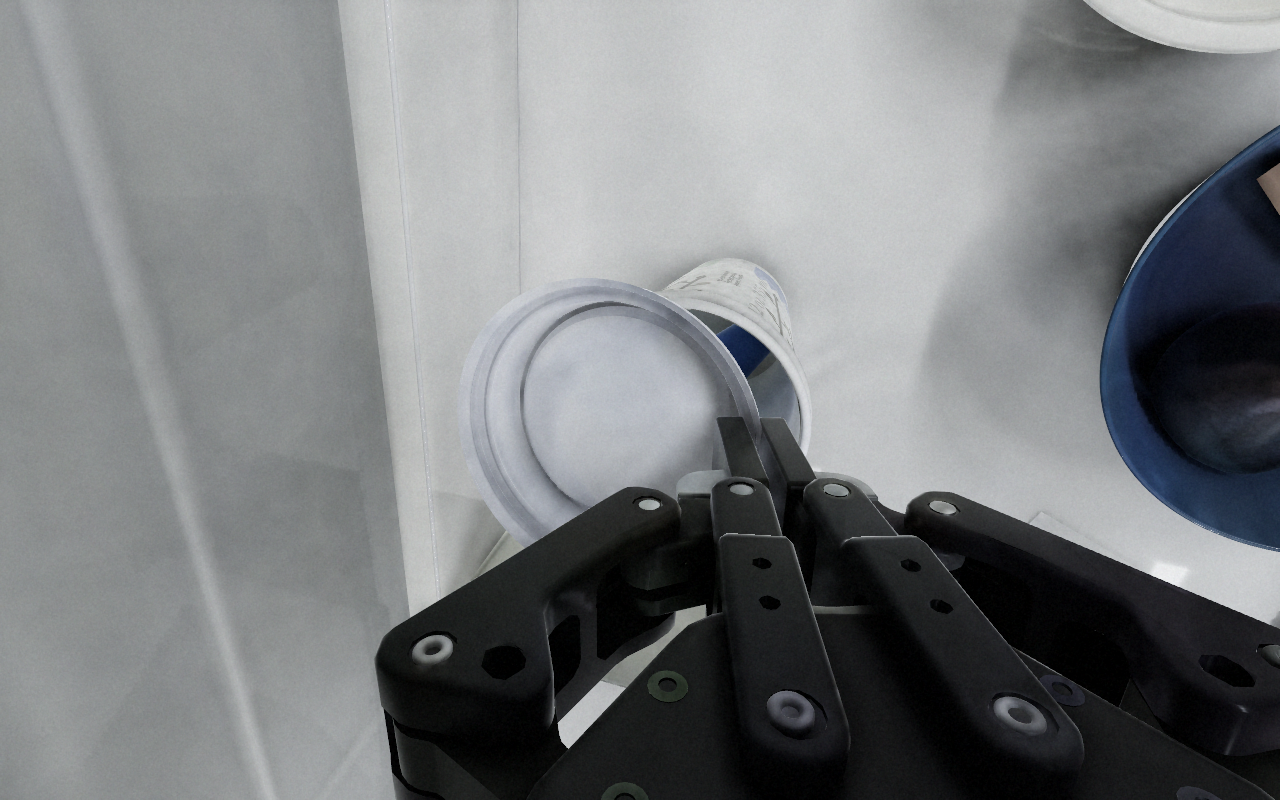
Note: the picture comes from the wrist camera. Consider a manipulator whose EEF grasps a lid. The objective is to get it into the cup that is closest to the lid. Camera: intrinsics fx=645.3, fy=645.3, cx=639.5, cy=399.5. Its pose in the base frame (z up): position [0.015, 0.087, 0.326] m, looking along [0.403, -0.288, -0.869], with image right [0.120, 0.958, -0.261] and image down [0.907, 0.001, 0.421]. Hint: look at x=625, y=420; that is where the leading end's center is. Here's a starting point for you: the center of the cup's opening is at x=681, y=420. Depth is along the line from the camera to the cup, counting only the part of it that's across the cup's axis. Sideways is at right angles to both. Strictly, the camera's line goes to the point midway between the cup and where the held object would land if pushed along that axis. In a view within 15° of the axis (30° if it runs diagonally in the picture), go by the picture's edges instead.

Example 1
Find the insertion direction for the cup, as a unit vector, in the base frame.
[0.00, 0.00, -1.00]
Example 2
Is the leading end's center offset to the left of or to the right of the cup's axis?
Left
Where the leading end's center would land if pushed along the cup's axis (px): x=653, y=375
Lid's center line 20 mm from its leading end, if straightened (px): x=604, y=453
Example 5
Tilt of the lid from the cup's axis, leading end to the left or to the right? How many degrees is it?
Right, 7.4°
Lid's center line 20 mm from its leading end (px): x=598, y=444
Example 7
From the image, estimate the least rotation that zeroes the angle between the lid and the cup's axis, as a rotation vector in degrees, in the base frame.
[-4, 7, 0]
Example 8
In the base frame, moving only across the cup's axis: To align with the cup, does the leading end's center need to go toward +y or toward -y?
+y
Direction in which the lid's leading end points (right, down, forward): [0.34, -0.30, 0.89]
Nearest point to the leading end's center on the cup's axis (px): x=658, y=470
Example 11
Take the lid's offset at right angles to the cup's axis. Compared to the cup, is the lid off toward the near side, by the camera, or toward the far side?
Toward the near side, 10.4 mm.
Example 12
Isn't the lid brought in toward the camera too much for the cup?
Yes
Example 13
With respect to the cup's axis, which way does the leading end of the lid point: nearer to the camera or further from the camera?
Further
